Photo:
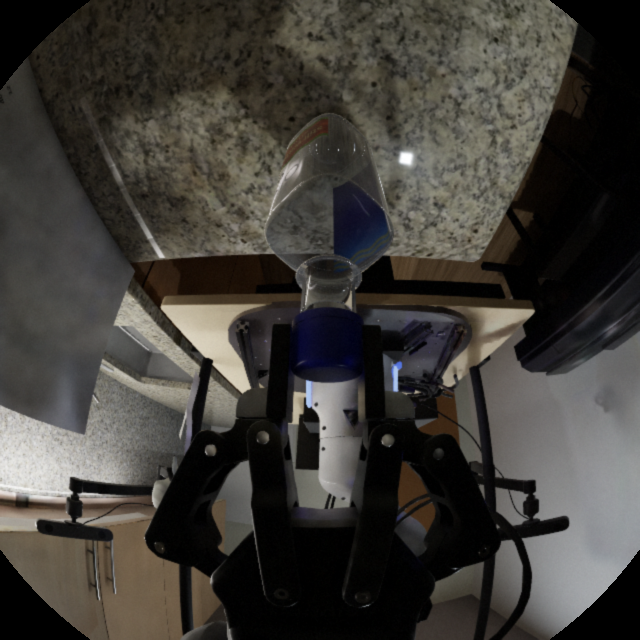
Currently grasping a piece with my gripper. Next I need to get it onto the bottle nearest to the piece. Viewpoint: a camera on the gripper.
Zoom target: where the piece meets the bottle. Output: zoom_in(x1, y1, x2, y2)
zoom_in(240, 280, 370, 410)
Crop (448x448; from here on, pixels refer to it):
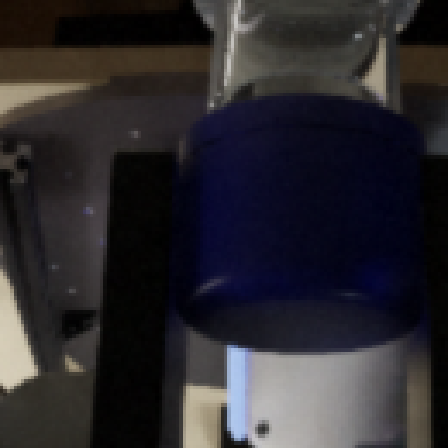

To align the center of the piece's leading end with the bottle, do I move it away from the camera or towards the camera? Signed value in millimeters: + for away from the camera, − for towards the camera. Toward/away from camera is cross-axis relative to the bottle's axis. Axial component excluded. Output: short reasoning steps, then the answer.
Leading end at [303, 154], bottle at [304, 120]
Gap along the axis ≈ 6.8 mm
Pushed straight on, it lands at [304, 106]
Its miss has a component of 13.8 px towards the camera
Scale that way ≈ 4.07 px/mm
Offset = 13.8 / 4.07 = 3.4 mm
=> 3.4

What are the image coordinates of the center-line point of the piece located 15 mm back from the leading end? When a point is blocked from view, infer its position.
[303, 269]

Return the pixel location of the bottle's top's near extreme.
[305, 65]

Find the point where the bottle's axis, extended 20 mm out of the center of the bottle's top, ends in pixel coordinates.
[302, 263]

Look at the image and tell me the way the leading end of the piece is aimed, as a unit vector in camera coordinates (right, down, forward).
[0.02, -0.89, 0.46]

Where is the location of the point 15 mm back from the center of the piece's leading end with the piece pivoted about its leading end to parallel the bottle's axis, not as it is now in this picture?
[301, 267]

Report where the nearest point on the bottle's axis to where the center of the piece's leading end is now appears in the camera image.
[303, 167]

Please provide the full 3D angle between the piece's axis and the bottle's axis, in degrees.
3
